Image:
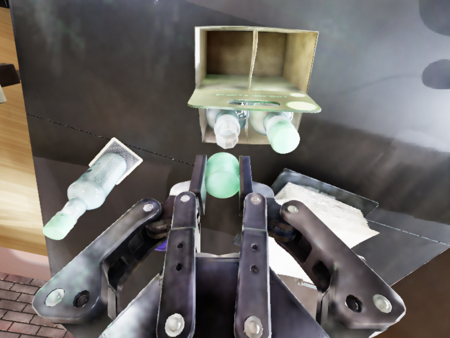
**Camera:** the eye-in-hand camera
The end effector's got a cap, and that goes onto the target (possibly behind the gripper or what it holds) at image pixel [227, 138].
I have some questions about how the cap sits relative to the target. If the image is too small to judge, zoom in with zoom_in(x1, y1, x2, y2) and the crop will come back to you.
zoom_in(170, 120, 270, 220)
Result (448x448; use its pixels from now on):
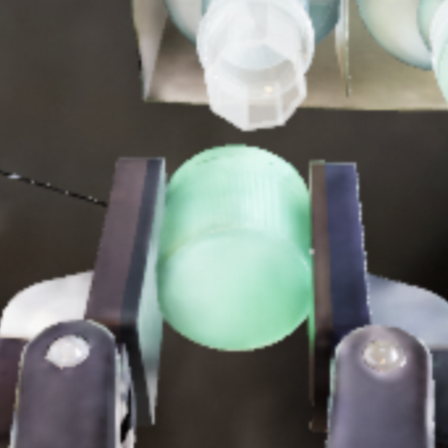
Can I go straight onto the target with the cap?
Not yet. Tilt the cap's back end 2° nearer to the camera, pivoting on its leading end. Shift the cap 3 mm to the right and 6 mm nearer to the camera. Then guide it straight on.
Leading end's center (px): (236, 207)
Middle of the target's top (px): (255, 85)
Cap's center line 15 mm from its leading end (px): (235, 262)
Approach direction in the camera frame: [0.01, -0.55, 0.84]
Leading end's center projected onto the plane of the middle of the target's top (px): (239, 114)
